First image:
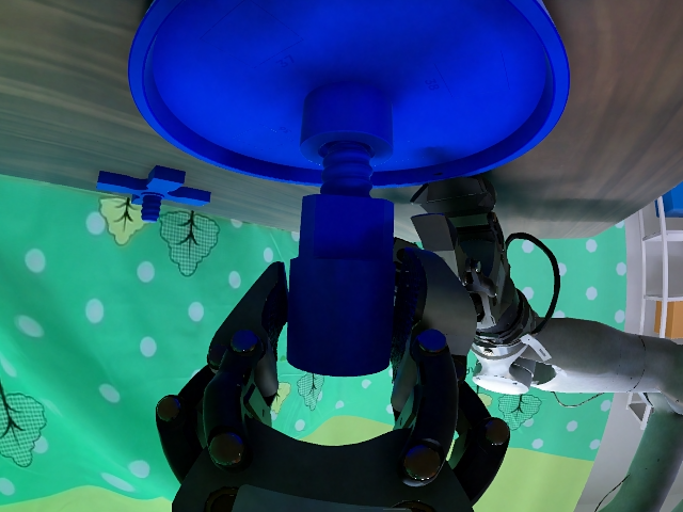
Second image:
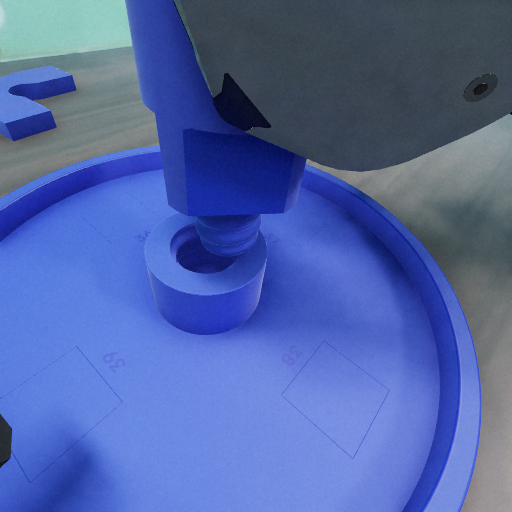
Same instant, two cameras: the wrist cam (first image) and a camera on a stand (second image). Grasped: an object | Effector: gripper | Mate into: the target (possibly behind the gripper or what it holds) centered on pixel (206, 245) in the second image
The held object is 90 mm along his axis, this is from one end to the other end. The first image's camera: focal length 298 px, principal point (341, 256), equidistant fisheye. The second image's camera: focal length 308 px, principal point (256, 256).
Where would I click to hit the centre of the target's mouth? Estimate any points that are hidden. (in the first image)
(346, 153)
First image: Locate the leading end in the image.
(348, 150)
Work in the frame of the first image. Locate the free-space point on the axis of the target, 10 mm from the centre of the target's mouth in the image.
(346, 172)
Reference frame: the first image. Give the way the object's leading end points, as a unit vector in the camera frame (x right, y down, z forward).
[0.05, -1.00, 0.07]
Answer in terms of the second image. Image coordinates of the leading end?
(226, 241)
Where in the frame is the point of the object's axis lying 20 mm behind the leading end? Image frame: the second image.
(228, 194)
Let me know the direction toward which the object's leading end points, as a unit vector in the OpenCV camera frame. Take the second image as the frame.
[-0.09, 0.69, 0.72]
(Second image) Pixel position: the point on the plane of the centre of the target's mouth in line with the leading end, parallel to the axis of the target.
(226, 244)
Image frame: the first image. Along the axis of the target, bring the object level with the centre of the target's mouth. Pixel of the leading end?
(348, 146)
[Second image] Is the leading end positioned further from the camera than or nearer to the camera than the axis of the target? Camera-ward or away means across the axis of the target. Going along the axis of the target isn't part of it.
Further
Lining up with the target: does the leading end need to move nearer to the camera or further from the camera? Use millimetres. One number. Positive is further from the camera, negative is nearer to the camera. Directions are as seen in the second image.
-1
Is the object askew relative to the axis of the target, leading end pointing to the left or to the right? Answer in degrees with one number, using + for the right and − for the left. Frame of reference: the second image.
0
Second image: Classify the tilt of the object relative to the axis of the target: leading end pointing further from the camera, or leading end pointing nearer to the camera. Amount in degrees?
1° nearer
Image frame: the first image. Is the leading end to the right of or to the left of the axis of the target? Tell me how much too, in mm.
1 mm right
